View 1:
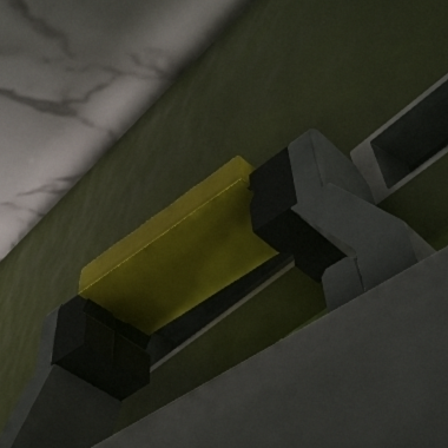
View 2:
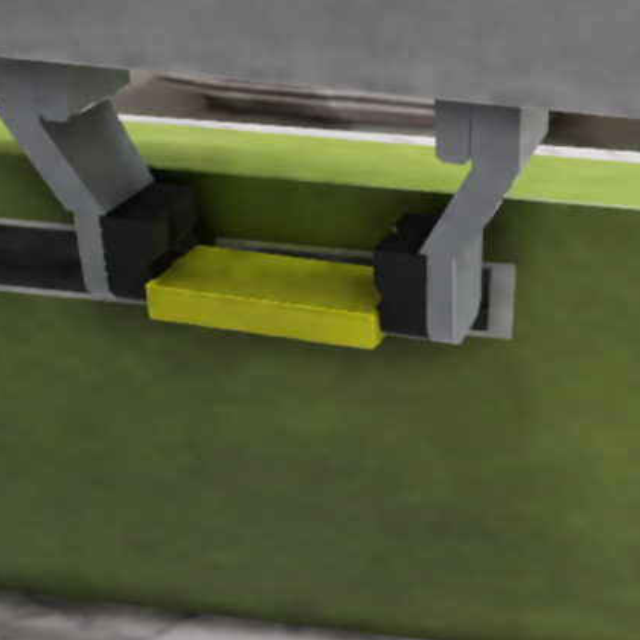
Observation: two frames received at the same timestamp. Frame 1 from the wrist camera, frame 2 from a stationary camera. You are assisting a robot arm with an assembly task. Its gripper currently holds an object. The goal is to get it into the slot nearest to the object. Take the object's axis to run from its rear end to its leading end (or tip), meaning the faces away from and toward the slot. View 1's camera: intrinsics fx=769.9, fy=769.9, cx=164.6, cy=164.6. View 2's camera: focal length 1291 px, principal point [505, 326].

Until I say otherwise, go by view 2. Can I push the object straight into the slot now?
Not yet. Swing the object's rear end 7° to the right and 4° toward the top of the picture, pivoting on its leading end. Move the object 10 mm to the right and 5 mm toward the bottom of the picture. Then guide it straight in.
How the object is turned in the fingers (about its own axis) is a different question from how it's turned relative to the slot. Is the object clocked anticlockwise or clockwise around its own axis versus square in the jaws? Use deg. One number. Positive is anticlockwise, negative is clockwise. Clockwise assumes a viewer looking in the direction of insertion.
0
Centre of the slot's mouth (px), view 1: [208, 296]
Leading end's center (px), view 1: [222, 276]
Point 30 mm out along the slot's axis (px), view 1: [93, 244]
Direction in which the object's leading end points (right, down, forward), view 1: [0.70, 0.54, 0.46]
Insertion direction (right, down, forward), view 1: [0.78, 0.42, 0.46]
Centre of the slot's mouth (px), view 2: [363, 288]
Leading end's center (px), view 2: [300, 274]
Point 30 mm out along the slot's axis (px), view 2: [324, 348]
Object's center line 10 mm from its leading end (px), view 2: [279, 295]
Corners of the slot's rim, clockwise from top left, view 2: [238, 245], [490, 268], [487, 331], [240, 307]
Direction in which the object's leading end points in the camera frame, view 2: [0.25, -0.43, 0.87]
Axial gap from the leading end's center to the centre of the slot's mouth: 6 mm
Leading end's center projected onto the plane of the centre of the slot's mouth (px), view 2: [309, 263]
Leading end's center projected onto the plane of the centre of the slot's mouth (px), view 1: [244, 286]
